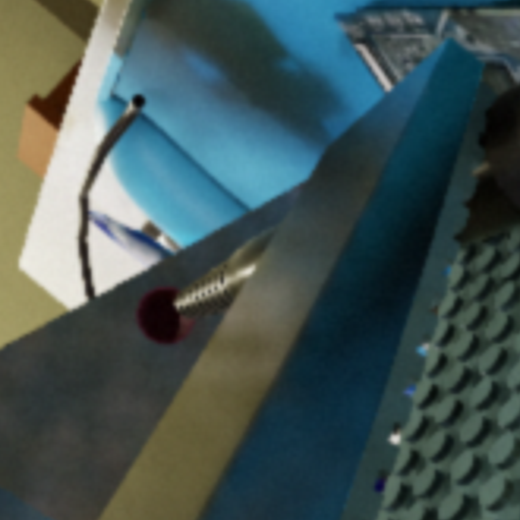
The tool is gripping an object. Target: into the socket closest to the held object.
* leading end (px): (188, 304)
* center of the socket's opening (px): (165, 315)
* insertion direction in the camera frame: [-0.27, 0.27, 0.92]
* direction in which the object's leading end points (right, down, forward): [-0.38, 0.31, 0.87]

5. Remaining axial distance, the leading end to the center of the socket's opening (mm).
Unclear from nearly end-on: about 2 to 25 mm. A look from the side would settle it.
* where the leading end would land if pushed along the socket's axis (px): (172, 312)

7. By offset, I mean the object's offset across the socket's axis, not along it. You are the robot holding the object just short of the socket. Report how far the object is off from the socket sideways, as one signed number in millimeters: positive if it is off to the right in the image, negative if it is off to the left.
+1 mm

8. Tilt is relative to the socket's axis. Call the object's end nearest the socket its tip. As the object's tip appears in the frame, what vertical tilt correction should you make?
Tip tilted up

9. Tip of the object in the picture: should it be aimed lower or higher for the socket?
higher
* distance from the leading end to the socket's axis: 2 mm
